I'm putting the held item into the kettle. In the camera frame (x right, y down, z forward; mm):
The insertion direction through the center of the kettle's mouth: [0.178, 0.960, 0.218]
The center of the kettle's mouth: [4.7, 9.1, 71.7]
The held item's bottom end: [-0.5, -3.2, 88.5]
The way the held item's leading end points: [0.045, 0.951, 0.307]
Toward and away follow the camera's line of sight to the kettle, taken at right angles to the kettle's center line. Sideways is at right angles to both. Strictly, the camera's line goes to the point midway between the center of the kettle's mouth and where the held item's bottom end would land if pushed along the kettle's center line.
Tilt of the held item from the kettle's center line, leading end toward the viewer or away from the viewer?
away

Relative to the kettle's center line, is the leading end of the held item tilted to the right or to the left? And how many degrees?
left, 8°

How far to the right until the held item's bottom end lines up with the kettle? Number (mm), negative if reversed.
3.2

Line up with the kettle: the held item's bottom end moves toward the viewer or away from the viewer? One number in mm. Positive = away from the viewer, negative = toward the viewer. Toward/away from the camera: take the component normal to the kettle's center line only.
-19.2
